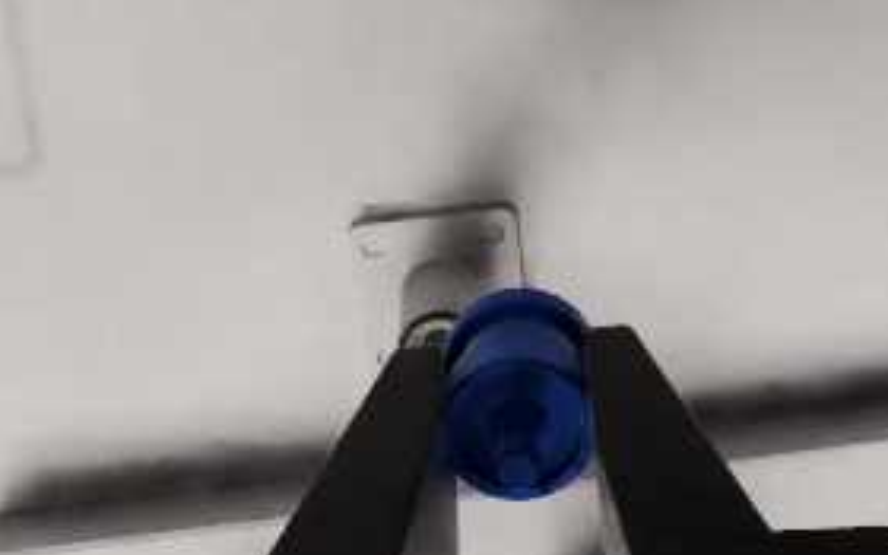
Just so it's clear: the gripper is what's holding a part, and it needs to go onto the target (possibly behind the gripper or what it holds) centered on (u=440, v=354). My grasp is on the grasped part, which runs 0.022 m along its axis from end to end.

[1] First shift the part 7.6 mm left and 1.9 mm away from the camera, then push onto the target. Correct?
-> Not yet. Tilt the part's rear end 3 degrees right, pivoting on its leading end. Then make that move, and slide it straight on.

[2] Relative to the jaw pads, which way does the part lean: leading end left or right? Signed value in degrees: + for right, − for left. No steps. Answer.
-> 0
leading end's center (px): [521, 358]
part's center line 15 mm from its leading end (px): [518, 432]
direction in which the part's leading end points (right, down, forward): [-0.05, -0.25, 0.97]
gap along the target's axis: 6.5 mm
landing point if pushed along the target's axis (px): [518, 330]
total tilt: 3 degrees
